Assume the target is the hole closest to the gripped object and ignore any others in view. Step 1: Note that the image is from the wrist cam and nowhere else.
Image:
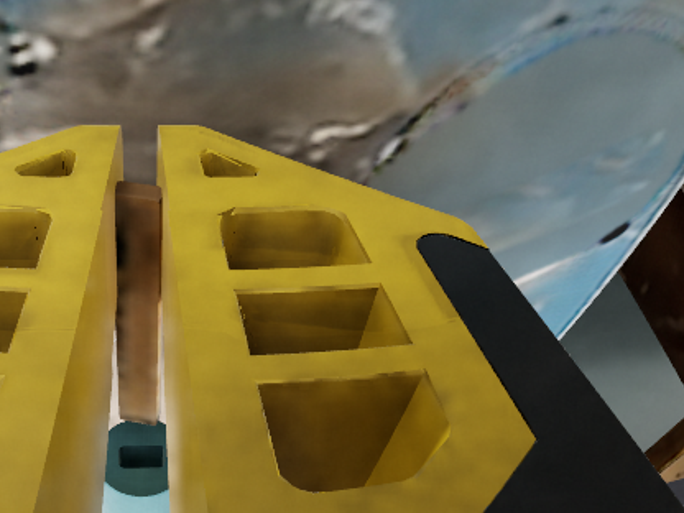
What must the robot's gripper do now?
Swing the gripped object's back end 5° toward the camera, pivoting on its leading end. Turn it 13° counterclockwise, as seen from its back end. Move the gripped object 2.1 mm toward the camera. Then guide it straight in.
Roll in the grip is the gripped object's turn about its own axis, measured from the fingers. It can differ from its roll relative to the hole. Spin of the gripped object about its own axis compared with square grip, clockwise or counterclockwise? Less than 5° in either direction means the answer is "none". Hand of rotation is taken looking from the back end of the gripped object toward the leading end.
clockwise
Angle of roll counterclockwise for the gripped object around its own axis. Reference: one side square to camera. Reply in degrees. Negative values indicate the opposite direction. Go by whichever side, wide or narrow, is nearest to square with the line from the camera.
-13
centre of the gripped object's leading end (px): (139, 417)
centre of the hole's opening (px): (141, 456)
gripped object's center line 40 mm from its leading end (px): (138, 224)
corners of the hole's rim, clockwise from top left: (118, 446), (164, 445), (165, 467), (118, 468)
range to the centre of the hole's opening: 13.3 cm
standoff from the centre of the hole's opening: 9.6 mm
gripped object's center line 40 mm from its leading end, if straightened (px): (138, 246)
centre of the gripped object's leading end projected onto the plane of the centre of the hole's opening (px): (139, 444)
